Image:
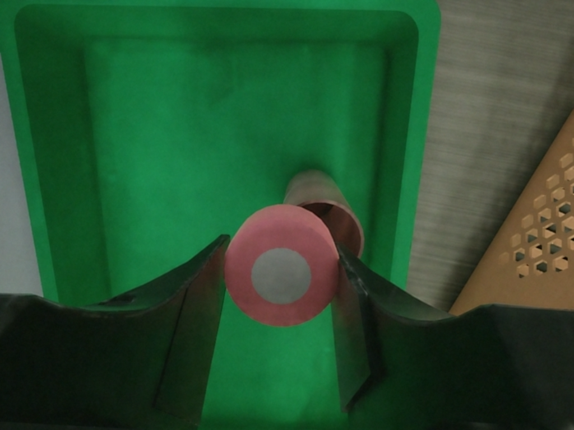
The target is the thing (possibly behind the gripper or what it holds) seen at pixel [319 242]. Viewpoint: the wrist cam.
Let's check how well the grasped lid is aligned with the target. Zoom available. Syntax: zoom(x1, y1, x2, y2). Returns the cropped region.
zoom(150, 120, 450, 420)
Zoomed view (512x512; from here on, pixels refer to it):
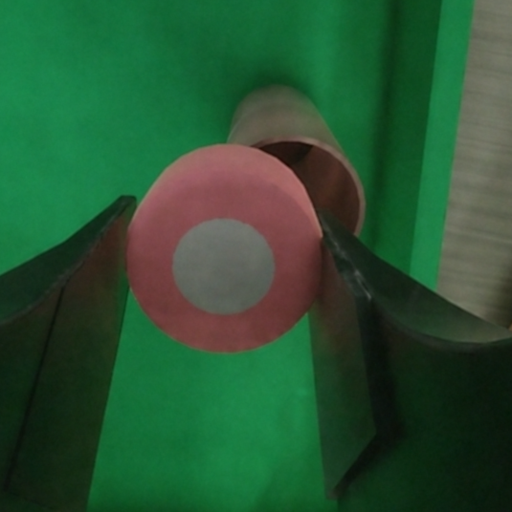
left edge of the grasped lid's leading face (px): (142, 229)
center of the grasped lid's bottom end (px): (228, 229)
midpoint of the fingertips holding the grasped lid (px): (228, 195)
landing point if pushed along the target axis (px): (230, 215)
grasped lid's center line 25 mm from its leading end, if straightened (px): (222, 272)
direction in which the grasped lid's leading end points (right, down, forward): [0.03, -0.21, 0.98]
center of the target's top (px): (288, 209)
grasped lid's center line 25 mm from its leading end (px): (223, 267)

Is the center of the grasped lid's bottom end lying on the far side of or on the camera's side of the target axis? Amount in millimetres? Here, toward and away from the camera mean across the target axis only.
far side, 1.6 mm

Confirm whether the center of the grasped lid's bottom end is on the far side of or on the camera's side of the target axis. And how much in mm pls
far side, 1.6 mm

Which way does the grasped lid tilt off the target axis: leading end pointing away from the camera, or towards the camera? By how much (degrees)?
away, 3°

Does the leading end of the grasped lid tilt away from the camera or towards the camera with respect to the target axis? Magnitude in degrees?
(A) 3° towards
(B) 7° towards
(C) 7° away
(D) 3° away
D

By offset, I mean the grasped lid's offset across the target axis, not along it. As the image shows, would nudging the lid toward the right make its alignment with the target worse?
No

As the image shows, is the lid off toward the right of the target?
No
